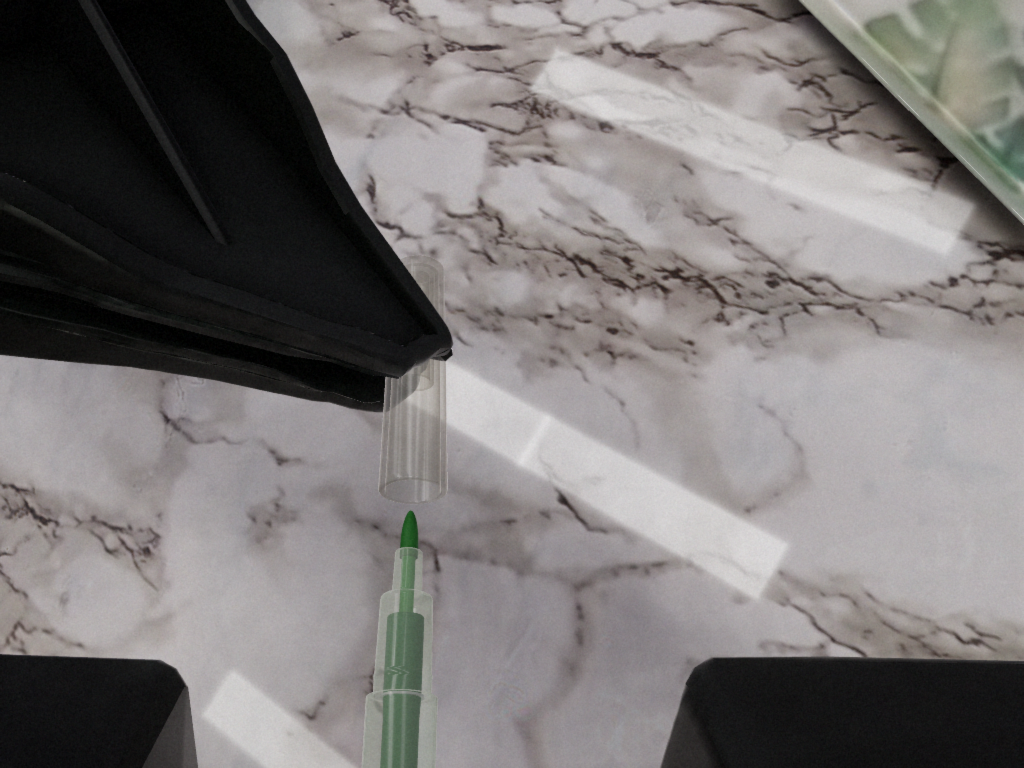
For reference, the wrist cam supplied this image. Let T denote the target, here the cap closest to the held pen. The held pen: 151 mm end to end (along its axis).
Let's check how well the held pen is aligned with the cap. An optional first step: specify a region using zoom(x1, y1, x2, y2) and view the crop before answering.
zoom(290, 400, 580, 690)
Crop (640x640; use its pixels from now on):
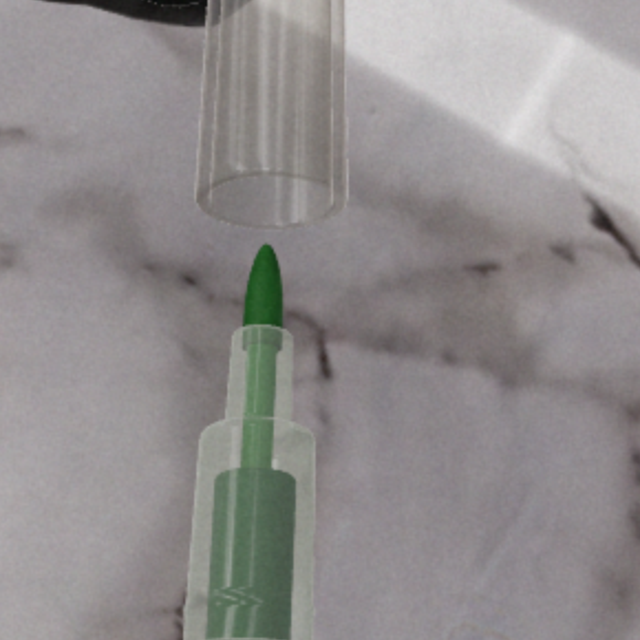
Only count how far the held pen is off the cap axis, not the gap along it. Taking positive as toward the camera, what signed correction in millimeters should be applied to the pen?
-3.2 mm
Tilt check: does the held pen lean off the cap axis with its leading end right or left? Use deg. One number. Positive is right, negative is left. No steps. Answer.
1
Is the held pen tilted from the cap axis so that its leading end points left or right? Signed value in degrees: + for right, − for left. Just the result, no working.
1
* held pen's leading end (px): [266, 243]
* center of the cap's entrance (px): [271, 201]
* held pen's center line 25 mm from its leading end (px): [249, 622]
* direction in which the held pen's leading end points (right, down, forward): [0.00, -0.88, 0.48]
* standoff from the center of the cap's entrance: 0.0044 m
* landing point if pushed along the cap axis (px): [268, 183]
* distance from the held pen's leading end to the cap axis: 0.0032 m
